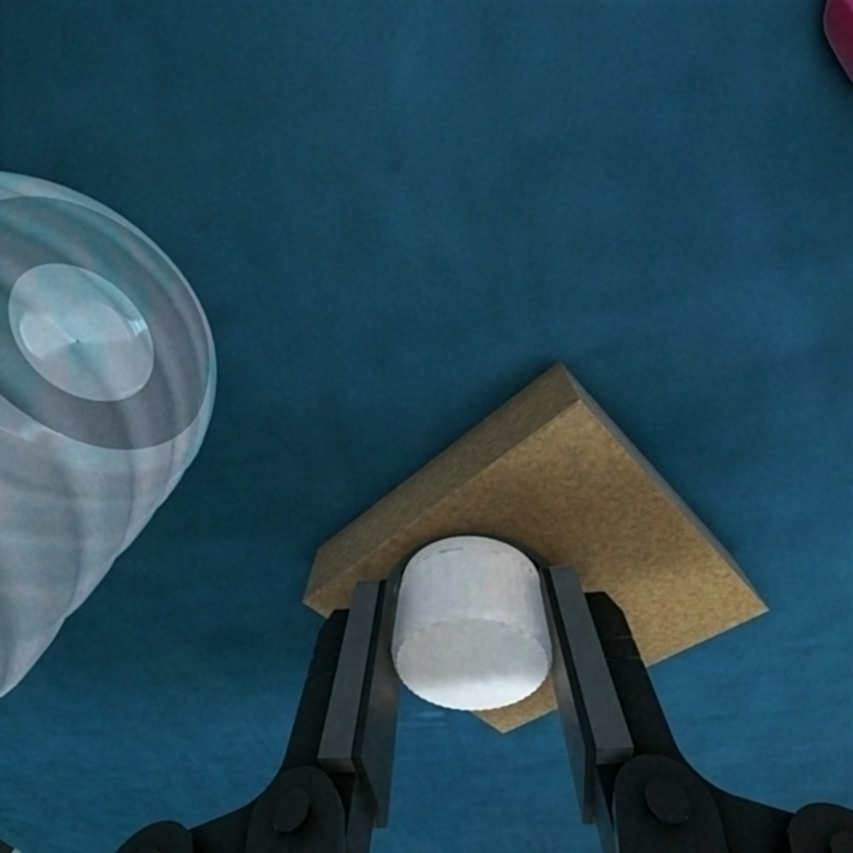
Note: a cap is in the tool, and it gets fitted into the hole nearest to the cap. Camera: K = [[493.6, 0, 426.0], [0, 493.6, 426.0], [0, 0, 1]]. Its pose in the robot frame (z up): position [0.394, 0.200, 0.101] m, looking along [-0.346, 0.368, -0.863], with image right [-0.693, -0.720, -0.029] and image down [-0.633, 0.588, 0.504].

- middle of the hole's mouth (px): (471, 599)
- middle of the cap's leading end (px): (469, 587)
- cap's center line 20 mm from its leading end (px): (472, 666)
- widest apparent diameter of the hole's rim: 157 px
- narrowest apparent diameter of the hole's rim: 107 px
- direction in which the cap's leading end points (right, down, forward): [0.04, -0.51, 0.86]
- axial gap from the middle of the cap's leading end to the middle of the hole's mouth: 1 mm
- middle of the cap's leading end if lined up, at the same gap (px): (471, 601)
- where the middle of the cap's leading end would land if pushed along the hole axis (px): (469, 584)
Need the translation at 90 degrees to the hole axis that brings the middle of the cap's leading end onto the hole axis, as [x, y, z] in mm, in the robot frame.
[-4.1, 2.9, 0.0]
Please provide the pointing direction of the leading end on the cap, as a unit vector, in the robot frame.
[0.00, -0.01, -1.00]
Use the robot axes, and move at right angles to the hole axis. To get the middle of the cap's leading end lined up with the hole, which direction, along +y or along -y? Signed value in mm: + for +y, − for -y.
3
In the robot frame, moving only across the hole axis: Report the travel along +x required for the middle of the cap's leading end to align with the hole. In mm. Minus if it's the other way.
-4
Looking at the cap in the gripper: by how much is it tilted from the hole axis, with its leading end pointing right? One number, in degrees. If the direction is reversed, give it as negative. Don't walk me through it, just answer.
1
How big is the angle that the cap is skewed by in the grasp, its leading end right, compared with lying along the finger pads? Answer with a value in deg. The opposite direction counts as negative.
1
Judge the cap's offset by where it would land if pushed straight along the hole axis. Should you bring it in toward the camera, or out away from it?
Out away from it
